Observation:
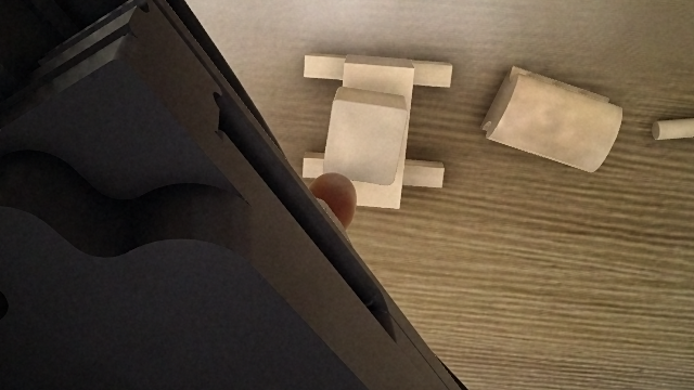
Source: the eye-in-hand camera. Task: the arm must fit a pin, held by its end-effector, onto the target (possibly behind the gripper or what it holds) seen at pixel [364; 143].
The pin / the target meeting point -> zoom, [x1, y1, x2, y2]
[190, 80, 430, 320]
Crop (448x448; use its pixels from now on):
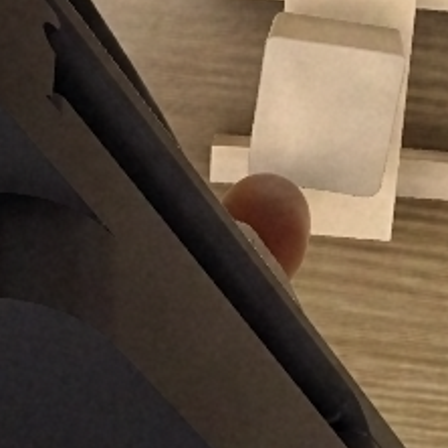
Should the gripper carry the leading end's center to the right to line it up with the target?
Yes
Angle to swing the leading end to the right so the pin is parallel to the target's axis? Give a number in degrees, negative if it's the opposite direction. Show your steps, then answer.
Leading end at [267, 211]
10 mm back along its center line: [261, 226]
If it were straight, that would be at [264, 229]
The difference has a component of 2.6 px to the left
At about 5.23 px/mm, that's 2.6 / 5.23 = 0.5 mm
Its rear end leans asin(0.5 / 10) = 3° that way, so its leading end points to the right
=> -3
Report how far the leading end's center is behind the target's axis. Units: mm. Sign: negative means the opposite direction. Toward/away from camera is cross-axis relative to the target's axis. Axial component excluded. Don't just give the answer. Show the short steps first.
Leading end at [267, 211], target at [324, 118]
Gap along the axis ≈ 8.9 mm
Pushed straight on, it lands at [270, 197]
Its miss has a component of 85.8 px away from the viewer
Scale that way ≈ 4.7 px/mm
Offset = 85.8 / 4.7 = 18.3 mm
=> +18.3
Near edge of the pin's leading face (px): [273, 171]
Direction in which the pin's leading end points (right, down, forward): [0.09, -0.27, 0.96]
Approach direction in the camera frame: [0.05, -0.34, 0.94]
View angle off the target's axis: 15°
